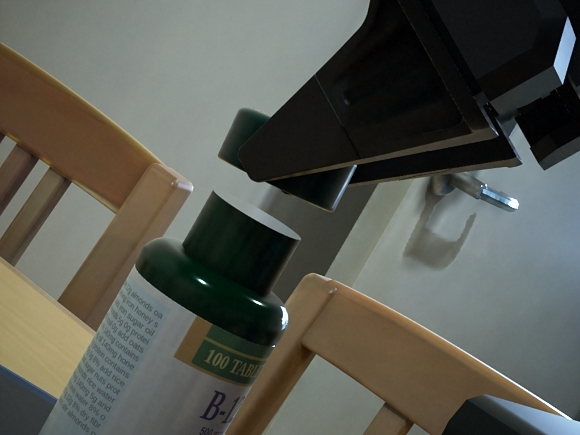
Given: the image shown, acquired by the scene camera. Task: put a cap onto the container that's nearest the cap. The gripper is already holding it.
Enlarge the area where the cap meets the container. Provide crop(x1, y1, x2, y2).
crop(210, 100, 390, 280)
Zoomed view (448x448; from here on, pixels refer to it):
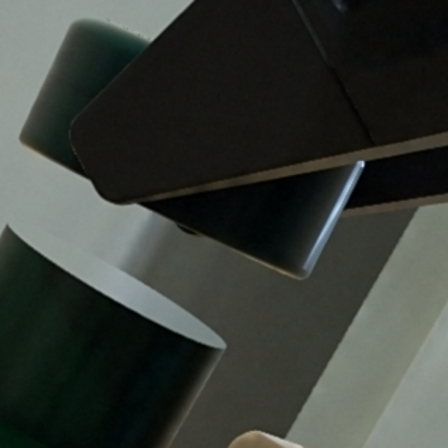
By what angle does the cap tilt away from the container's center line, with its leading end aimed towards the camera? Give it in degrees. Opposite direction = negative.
+4
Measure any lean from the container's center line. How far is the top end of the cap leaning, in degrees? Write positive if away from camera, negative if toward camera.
+4°
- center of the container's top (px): (117, 284)
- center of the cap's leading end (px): (161, 212)
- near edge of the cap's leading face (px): (158, 214)
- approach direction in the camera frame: [-0.50, 0.86, 0.11]
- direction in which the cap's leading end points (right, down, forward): [-0.44, 0.90, 0.03]
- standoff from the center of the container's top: 10.4 mm
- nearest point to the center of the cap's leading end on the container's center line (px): (159, 210)
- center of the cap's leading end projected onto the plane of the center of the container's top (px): (119, 285)
